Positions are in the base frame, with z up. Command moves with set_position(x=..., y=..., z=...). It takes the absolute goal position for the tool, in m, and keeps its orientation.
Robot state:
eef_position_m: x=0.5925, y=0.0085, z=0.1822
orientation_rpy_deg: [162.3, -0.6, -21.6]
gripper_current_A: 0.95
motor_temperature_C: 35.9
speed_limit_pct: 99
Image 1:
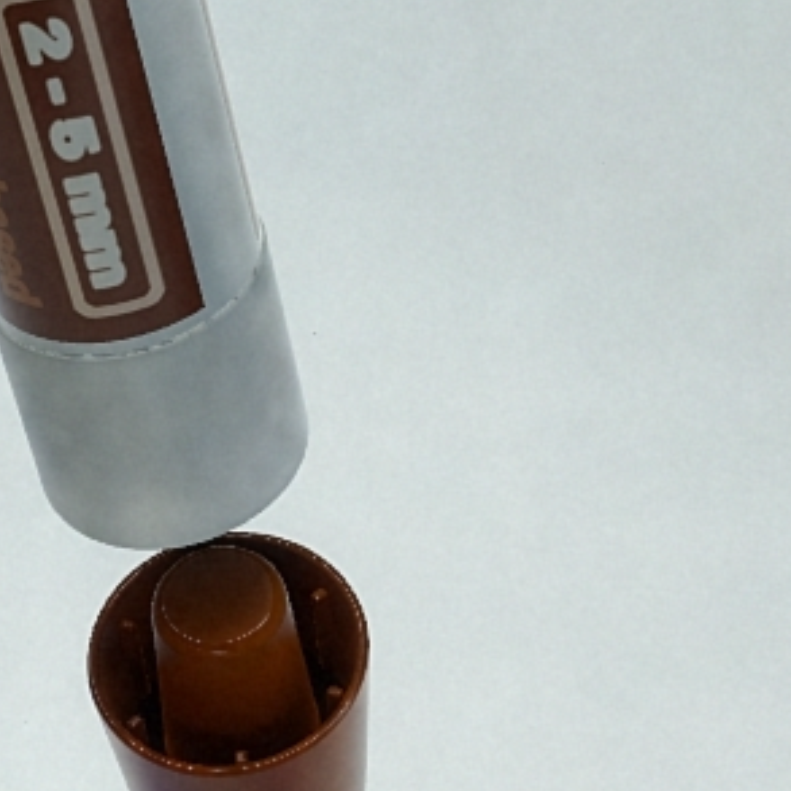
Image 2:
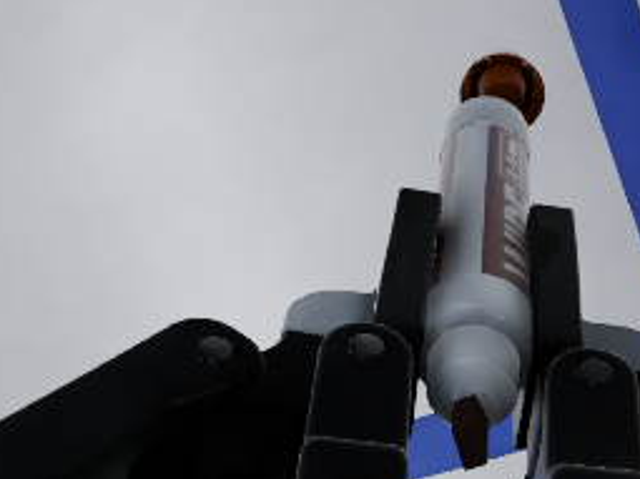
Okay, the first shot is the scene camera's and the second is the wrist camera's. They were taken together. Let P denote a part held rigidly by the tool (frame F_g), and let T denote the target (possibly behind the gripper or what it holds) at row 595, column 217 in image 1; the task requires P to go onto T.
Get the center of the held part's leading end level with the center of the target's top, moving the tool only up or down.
set_position(x=0.5925, y=0.0085, z=0.1763)
